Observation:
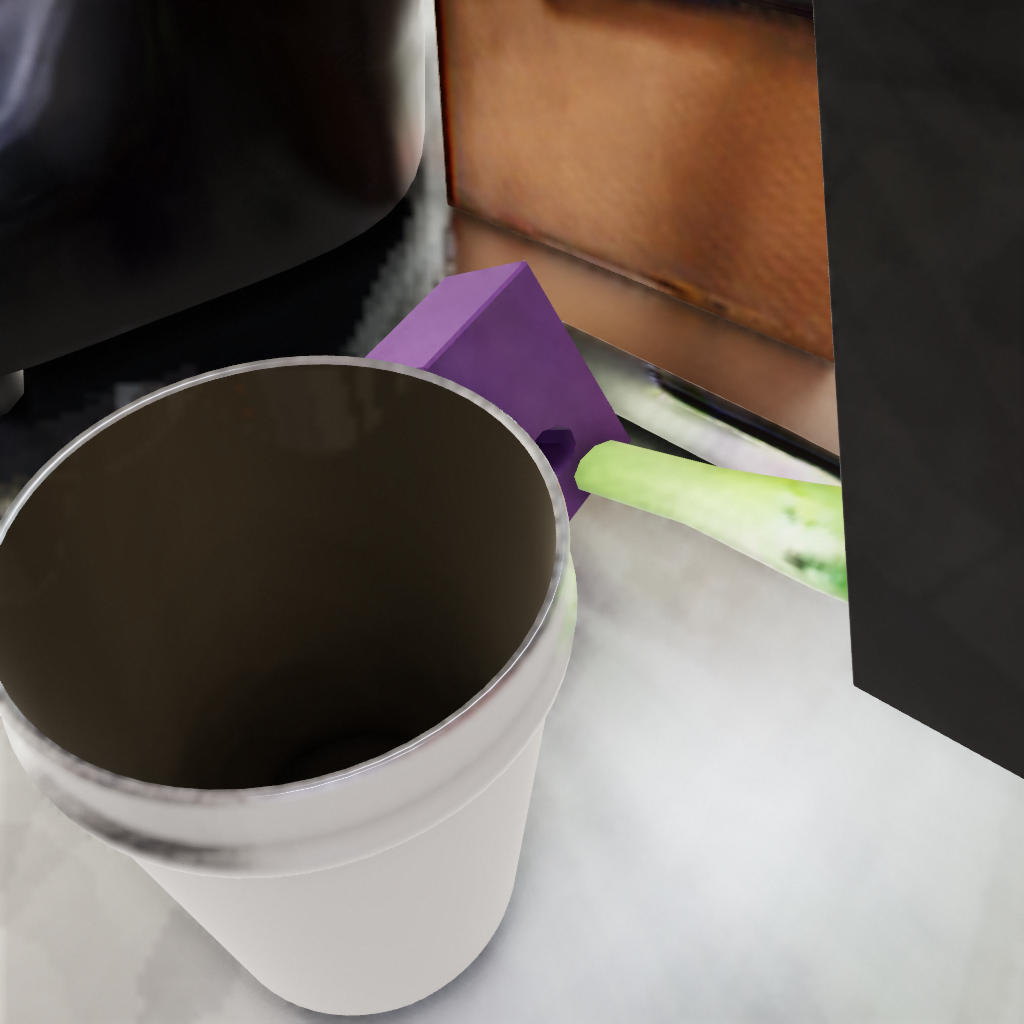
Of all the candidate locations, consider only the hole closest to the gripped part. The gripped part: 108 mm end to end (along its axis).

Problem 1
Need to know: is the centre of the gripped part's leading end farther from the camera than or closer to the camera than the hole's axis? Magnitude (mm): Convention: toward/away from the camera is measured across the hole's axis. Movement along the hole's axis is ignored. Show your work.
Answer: Leading end at [594, 464], hole at [551, 453]
Gap along the axis ≈ 3.8 mm
Pushed straight in, it lands at [578, 463]
Its miss has a component of 27.1 px farther from the camera
Scale that way ≈ 4.13 px/mm
Offset = 27.1 / 4.13 = 6.6 mm
=> Farther, 6.6 mm

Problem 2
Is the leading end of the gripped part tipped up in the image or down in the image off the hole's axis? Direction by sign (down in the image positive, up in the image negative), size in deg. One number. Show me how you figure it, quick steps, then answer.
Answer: Leading end at [594, 464]
30 mm back along its center line: [720, 500]
If it were straight, that would be at [739, 468]
The difference has a component of 32.7 px down in the image
At about 6.74 px/mm, that's 32.7 / 6.74 = 4.9 mm
Its back end leans asin(4.9 / 30) = 9° that way, so its leading end points up in the image
=> -9

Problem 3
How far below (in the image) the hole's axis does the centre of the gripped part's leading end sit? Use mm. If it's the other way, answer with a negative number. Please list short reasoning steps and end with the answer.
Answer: Leading end at [594, 464], hole at [551, 453]
Gap along the axis ≈ 3.8 mm
Pushed straight in, it lands at [578, 463]
Its miss has a component of 9.6 px down in the image
Scale that way ≈ 5.77 px/mm
Offset = 9.6 / 5.77 = 1.7 mm
=> 1.7

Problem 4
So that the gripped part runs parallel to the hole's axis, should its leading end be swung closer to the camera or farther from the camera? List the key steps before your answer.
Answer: If it were straight, the gripped part would be seen about 46° from end-on
It's seen about 40° from end-on
Its back end leans 46 - 40 = 6° closer to the camera, so its leading end points farther from the camera
=> Closer
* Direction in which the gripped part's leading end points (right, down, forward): [-0.55, -0.22, 0.80]
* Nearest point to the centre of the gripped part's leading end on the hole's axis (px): [567, 453]
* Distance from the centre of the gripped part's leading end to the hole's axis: 6.8 mm
